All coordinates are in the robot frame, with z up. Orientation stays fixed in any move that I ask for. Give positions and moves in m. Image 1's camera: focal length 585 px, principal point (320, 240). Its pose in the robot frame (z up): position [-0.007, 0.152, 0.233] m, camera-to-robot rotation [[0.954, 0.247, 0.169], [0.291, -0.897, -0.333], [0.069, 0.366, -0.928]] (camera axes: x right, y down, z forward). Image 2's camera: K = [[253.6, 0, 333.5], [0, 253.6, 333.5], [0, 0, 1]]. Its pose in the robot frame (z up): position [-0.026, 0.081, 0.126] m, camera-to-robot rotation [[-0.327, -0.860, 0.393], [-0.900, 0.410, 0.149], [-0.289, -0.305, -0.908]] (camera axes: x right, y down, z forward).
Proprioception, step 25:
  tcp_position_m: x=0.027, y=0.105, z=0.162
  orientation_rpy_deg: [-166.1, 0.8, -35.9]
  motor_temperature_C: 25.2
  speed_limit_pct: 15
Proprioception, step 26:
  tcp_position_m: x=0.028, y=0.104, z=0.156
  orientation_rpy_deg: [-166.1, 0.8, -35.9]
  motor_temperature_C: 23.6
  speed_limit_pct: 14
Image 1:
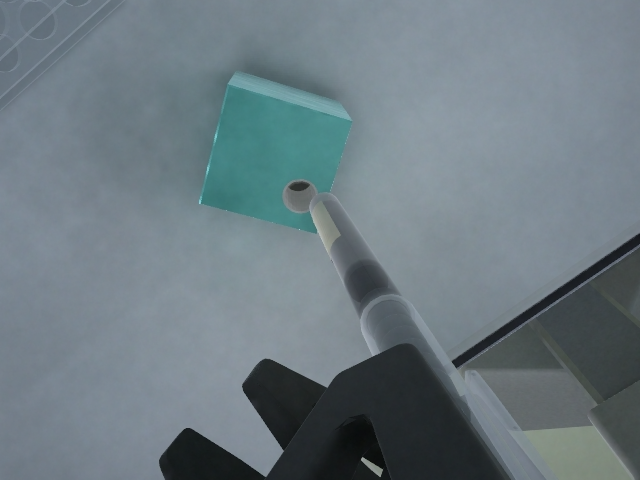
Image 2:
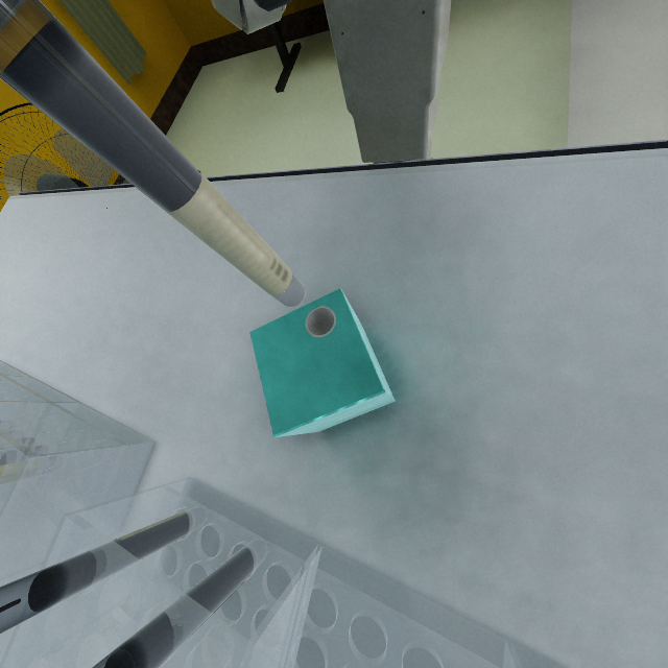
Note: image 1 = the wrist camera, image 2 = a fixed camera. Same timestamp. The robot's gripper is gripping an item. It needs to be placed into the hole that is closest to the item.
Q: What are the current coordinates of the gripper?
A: x=0.028, y=0.104, z=0.156
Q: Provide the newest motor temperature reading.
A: 23.6 C
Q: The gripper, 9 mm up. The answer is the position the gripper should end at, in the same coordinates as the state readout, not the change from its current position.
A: x=0.028, y=0.104, z=0.165
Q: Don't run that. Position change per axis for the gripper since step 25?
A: x=0.001, y=-0.001, z=-0.006
